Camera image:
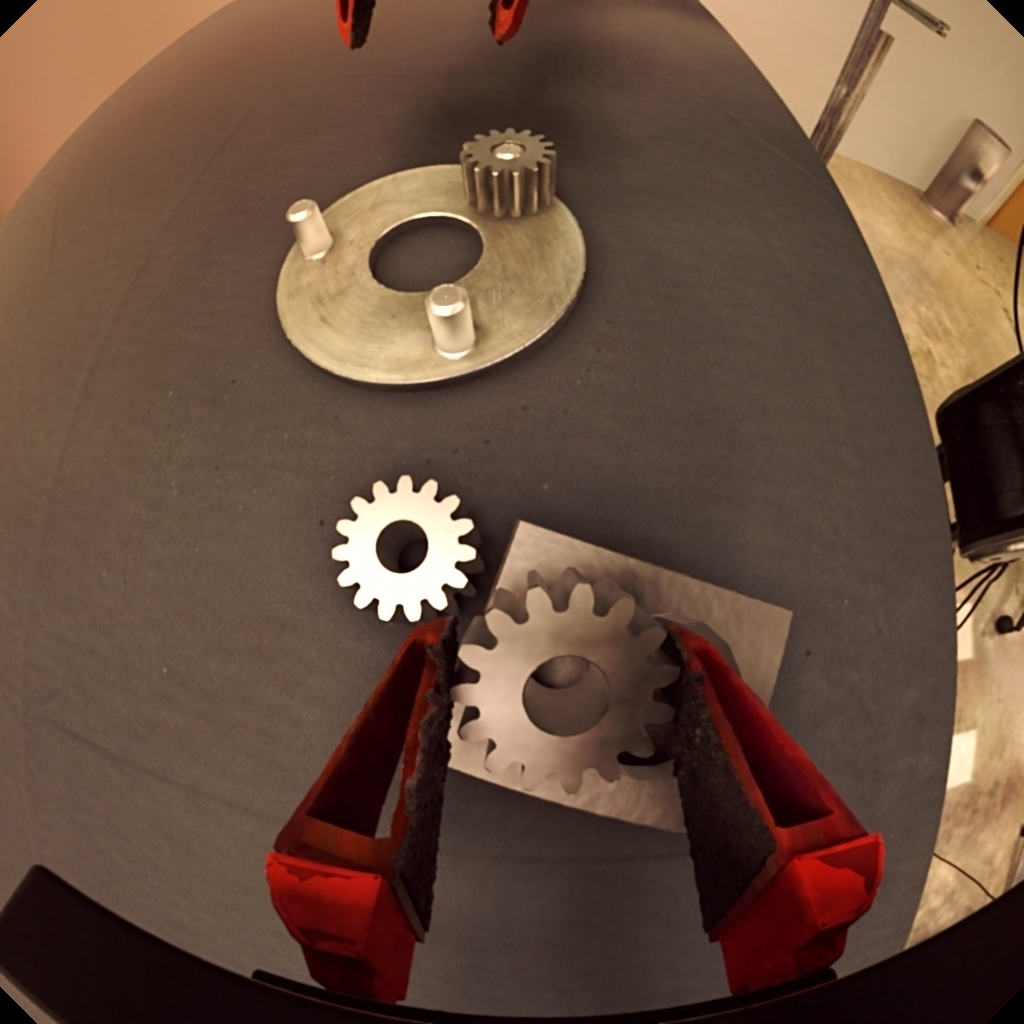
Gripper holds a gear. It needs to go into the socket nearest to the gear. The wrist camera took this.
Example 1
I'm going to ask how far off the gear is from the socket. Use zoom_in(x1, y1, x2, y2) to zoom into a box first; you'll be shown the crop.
zoom_in(280, 300, 840, 860)
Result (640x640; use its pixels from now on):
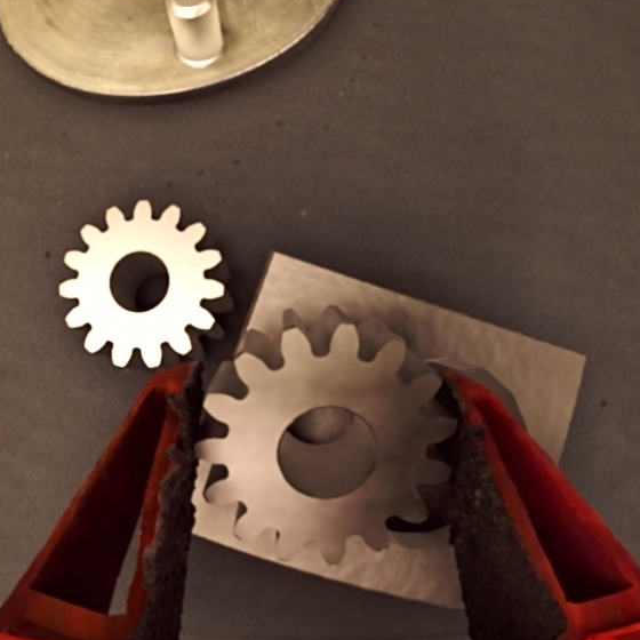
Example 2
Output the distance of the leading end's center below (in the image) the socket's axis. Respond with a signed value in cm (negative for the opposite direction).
-1.2
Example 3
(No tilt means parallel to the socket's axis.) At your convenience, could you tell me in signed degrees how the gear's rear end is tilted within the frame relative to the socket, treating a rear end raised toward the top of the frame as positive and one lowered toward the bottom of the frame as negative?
-14°
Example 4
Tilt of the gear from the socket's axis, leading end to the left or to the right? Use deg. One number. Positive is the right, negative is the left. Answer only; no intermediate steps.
1
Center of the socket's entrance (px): (439, 455)
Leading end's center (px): (317, 408)
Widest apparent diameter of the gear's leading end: 209 px
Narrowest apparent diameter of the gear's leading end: 196 px
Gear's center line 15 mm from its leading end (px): (323, 432)
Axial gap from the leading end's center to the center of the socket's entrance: 0.7 cm
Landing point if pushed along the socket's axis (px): (315, 407)
